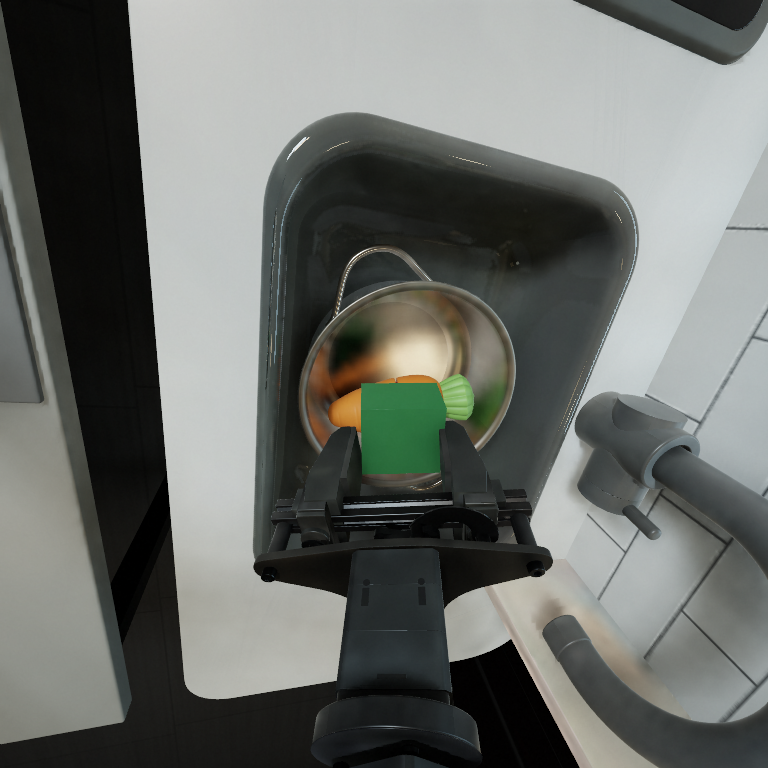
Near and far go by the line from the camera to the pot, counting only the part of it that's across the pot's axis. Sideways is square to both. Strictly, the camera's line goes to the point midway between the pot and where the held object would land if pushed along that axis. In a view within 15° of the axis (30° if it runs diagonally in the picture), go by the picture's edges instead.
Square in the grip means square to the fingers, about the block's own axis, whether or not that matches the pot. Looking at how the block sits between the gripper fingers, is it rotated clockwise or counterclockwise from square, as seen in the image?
Clockwise
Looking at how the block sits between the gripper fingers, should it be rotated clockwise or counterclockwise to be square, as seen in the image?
Counterclockwise
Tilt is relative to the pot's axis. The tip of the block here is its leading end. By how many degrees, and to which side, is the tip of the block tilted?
10° to the right
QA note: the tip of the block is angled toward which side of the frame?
Right
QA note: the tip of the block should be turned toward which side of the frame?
Left
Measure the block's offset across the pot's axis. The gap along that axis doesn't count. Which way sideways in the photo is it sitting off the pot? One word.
left
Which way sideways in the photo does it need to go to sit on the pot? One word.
right
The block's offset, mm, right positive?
-11.9 mm
